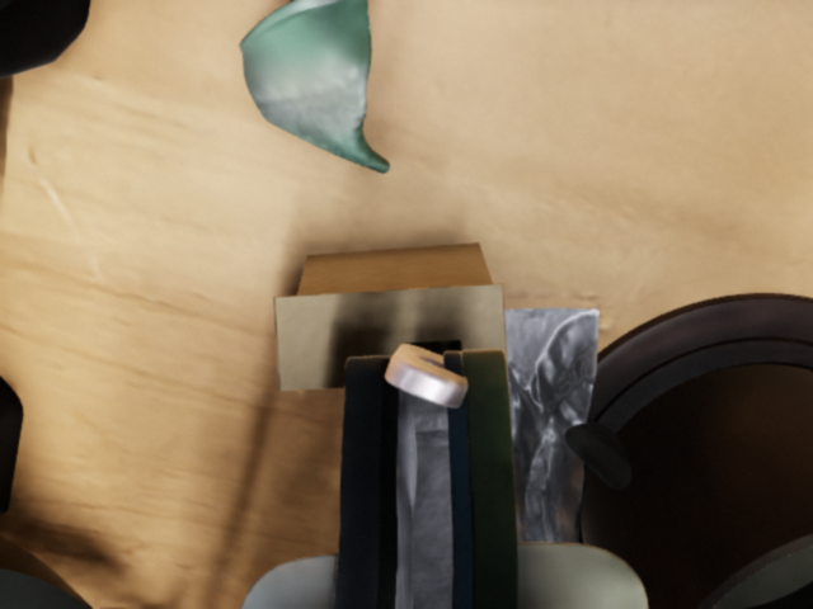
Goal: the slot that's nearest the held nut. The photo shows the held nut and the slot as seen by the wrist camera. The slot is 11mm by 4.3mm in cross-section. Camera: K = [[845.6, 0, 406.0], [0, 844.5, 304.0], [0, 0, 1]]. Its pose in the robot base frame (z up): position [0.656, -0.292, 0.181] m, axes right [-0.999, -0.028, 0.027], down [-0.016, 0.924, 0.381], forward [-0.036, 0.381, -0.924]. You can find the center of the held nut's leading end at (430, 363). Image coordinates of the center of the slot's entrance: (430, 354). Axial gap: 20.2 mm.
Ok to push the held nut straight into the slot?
Not yet. Twist the held nut 25° counterclockwise, as seen from its rear end. Then guide it straight in.

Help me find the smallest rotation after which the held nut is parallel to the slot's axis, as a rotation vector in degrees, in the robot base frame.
[1, -1, 0]

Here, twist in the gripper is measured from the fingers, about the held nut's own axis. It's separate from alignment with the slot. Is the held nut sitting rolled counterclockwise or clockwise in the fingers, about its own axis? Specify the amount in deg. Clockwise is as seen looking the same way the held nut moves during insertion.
Clockwise, 25°

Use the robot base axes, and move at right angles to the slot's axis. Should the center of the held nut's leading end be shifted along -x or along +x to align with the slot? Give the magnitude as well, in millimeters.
+x, 0.2 mm

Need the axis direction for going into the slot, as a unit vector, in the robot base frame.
[-0.07, 0.36, -0.93]
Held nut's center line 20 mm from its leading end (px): (426, 381)
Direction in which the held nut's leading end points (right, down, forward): [0.05, -0.04, 1.00]
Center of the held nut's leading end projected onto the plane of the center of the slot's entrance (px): (431, 352)
